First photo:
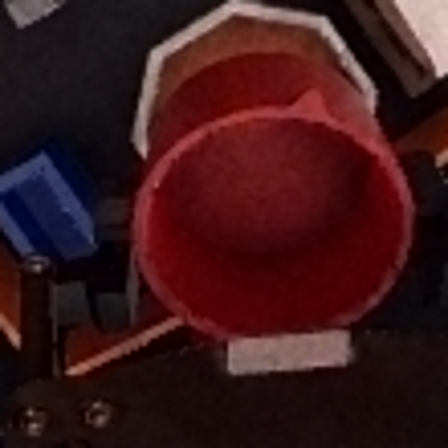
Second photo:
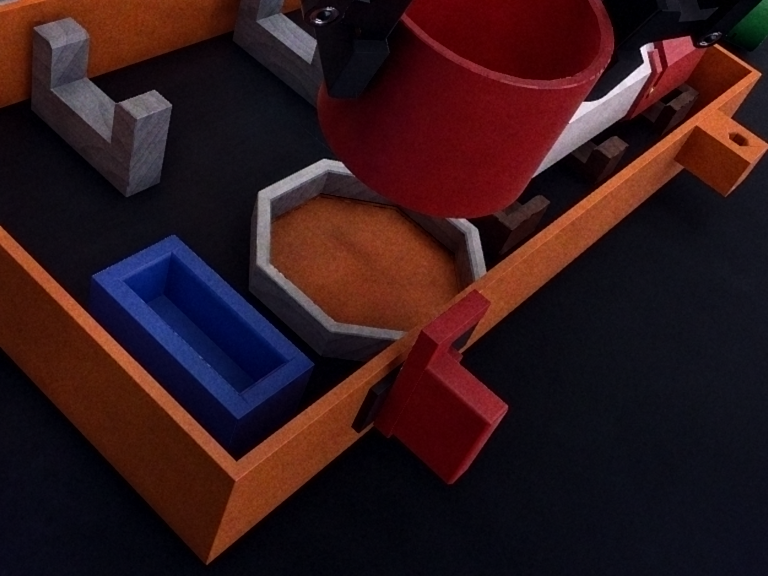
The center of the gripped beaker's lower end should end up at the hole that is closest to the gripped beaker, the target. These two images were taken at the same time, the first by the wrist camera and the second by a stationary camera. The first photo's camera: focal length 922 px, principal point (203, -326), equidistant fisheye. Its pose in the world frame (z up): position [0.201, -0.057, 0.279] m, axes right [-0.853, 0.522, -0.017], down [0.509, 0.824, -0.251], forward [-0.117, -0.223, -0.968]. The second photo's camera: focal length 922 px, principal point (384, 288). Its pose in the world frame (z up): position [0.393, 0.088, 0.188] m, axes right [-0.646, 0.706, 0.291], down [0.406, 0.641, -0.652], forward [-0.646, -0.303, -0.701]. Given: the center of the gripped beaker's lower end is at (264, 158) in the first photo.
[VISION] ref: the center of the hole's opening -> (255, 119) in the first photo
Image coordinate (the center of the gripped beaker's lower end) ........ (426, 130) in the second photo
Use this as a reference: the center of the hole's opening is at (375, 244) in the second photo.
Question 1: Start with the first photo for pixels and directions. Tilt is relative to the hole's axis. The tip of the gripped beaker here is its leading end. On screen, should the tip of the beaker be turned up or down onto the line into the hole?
down
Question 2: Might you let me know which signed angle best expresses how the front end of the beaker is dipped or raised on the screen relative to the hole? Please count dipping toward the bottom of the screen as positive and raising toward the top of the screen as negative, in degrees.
-6°
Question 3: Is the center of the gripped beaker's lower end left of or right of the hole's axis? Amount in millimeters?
right, 0.7 mm
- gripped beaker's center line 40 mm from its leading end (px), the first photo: (273, 229)
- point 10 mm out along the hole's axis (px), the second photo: (385, 219)
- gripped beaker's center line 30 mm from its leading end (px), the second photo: (474, 36)
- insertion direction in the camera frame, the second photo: [-0.29, 0.65, 0.70]
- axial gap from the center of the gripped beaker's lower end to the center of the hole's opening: 41.7 mm
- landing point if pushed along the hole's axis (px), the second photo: (378, 246)
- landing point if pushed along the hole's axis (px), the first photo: (257, 120)
